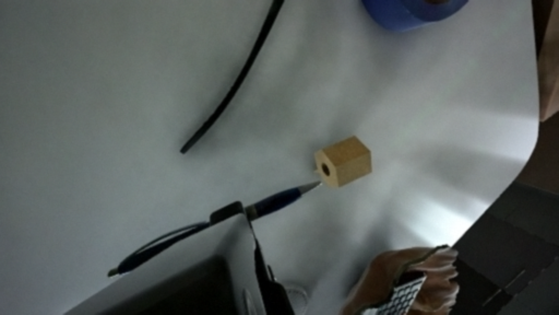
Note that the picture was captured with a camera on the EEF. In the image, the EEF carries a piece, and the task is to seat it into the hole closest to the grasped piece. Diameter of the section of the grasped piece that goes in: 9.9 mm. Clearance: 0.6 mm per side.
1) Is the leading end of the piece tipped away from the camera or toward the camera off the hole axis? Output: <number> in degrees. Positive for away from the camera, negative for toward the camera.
2
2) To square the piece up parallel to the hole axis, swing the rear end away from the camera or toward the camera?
Away
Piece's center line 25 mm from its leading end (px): x=290, y=195
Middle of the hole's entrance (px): x=325, y=169
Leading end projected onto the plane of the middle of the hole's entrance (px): x=328, y=178
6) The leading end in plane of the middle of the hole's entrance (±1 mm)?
No
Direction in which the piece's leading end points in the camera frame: [0.92, -0.34, 0.20]
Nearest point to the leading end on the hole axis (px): x=317, y=172
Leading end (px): x=320, y=182
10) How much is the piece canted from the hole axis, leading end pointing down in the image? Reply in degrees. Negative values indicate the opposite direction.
1
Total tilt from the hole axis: 2 degrees
